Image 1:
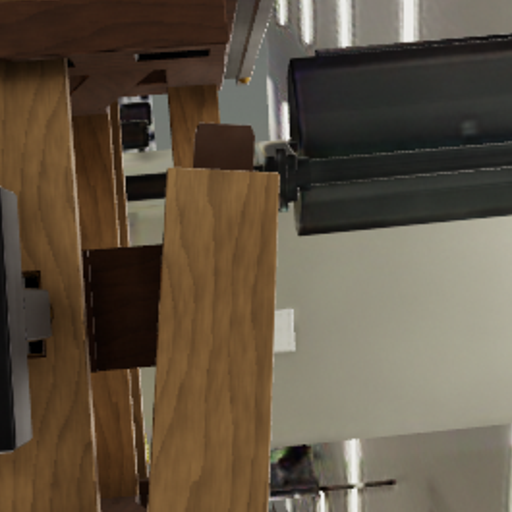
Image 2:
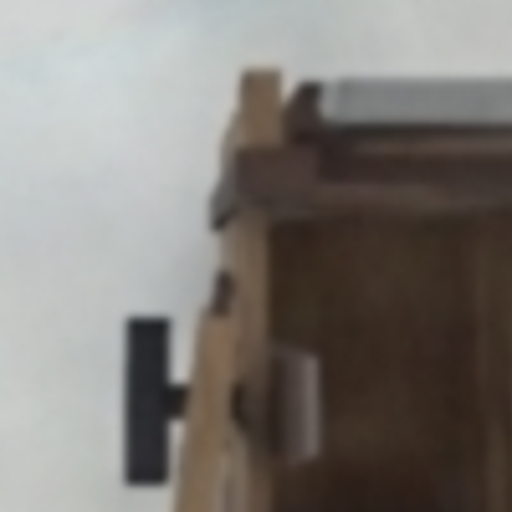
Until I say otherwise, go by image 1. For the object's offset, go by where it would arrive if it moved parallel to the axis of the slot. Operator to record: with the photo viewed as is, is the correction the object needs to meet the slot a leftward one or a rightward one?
Leftward
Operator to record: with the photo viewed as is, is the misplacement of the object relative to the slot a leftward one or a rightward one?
Rightward
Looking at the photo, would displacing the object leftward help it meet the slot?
Yes
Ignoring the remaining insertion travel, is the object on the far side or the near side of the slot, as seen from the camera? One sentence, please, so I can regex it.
It is on the near side.
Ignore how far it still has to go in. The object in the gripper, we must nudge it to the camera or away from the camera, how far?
Away from the camera, 9 mm.
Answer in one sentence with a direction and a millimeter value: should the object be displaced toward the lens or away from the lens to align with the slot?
It should be displaced 9 mm away from the lens.
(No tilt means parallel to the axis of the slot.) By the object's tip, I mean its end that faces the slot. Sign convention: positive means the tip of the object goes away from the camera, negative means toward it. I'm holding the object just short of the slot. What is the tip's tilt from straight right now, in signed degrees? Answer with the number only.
8
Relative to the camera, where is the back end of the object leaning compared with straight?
Toward the camera
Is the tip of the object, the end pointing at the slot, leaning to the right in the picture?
Yes
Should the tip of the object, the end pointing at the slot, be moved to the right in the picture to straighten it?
No
